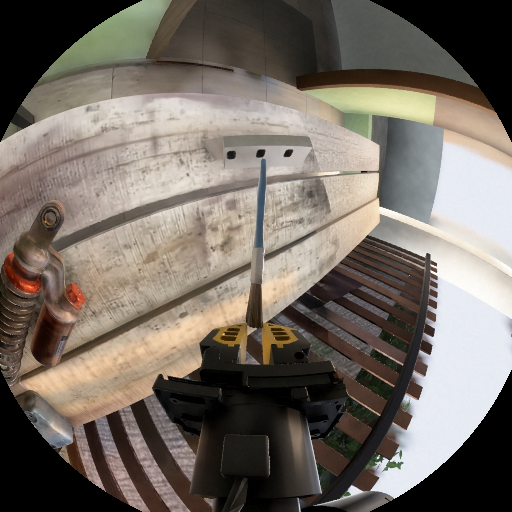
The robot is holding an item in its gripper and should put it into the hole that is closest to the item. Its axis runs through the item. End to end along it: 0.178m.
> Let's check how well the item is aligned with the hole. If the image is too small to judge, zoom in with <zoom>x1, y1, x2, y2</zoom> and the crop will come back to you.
<zoom>220, 110, 320, 210</zoom>
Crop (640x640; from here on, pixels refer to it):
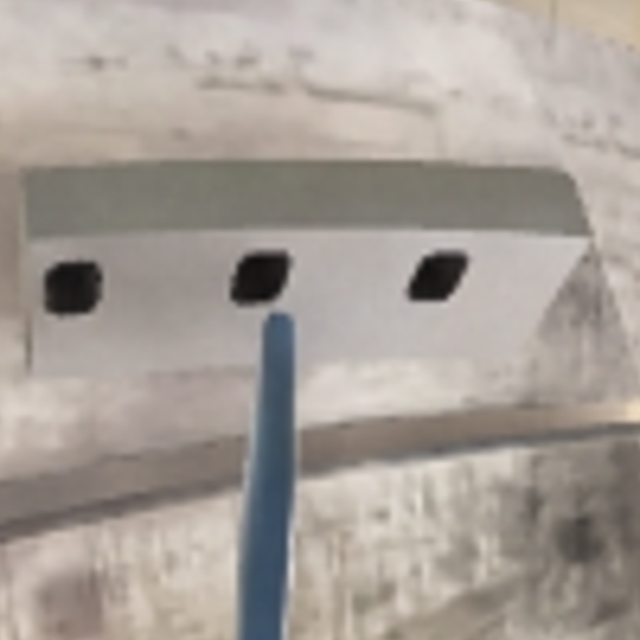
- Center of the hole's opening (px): (260, 278)
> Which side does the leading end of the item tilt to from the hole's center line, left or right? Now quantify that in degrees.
Right, 12 degrees
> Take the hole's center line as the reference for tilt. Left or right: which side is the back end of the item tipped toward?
Left
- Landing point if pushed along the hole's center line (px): (271, 276)
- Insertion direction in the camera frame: [-0.15, -0.98, 0.10]
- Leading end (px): (279, 312)
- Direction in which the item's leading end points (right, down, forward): [0.06, -0.99, 0.10]
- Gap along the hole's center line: 8.3 mm
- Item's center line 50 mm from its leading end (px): (264, 566)
